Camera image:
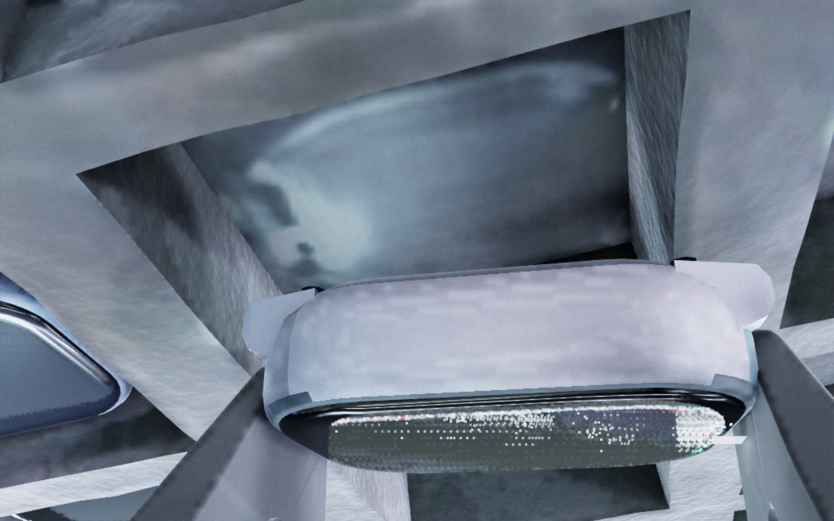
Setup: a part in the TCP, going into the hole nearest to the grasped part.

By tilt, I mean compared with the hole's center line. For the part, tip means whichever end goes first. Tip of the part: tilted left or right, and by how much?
Right by 6.9°
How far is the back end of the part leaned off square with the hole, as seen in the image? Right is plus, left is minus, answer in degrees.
-6.9°
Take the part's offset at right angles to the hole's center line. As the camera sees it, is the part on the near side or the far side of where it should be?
the near side
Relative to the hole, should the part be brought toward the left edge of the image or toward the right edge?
It should be brought toward the left edge.
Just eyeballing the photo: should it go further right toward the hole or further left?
It should go further left.
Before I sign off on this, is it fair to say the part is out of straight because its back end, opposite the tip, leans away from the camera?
Yes
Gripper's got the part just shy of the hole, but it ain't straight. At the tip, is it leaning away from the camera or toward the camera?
Toward
